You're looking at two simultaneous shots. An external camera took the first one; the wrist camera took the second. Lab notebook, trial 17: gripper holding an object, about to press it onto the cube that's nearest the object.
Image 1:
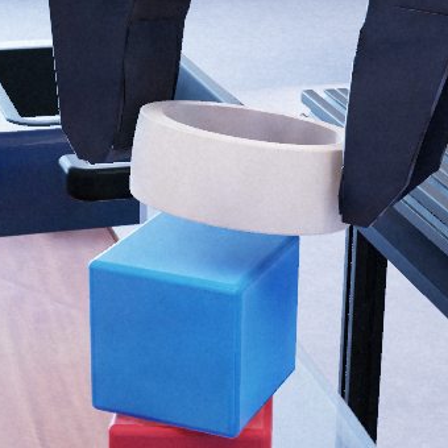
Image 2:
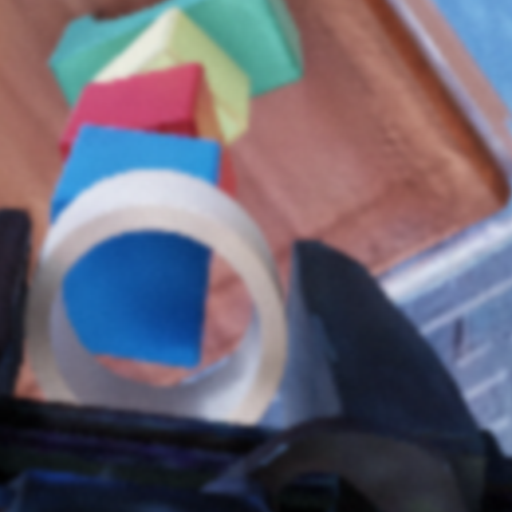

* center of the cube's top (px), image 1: x=197, y=244
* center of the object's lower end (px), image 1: x=240, y=205
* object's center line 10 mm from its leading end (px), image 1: x=249, y=150
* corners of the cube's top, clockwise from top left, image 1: x=84, y=260, x=161, y=207, x=303, y=229, x=239, y=287
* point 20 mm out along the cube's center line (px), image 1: x=198, y=137
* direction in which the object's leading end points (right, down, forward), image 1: [-0.15, 0.96, 0.23]
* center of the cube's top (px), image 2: x=125, y=286
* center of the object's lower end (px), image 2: x=157, y=289
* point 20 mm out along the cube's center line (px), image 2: x=107, y=365
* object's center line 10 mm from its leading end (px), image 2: x=156, y=318
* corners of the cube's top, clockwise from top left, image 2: x=49, y=196, x=215, y=220, x=199, y=375, x=40, y=349
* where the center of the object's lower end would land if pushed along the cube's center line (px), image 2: x=162, y=265
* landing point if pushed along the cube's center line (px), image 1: x=240, y=240
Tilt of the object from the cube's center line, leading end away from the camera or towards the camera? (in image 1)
towards
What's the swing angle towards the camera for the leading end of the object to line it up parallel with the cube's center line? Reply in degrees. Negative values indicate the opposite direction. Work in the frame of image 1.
-7
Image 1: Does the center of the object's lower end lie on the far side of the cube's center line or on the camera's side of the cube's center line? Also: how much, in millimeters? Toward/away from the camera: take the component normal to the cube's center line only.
2.4 mm to the far side
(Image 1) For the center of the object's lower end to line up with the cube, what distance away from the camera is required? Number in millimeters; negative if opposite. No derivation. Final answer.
-2.4
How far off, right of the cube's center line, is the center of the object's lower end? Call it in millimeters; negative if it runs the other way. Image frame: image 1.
7.6
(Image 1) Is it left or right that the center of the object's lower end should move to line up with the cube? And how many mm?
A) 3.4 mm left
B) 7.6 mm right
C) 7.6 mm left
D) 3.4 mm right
C
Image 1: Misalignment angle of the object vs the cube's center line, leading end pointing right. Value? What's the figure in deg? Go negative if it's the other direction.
-7
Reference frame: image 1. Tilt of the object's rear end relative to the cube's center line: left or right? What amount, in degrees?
7 degrees right
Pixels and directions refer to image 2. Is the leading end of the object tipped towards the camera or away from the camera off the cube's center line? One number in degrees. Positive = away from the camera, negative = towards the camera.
10
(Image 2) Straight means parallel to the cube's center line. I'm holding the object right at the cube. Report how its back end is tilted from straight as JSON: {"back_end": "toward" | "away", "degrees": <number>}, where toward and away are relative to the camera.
{"back_end": "toward", "degrees": 10}
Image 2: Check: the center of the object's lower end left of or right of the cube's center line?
right
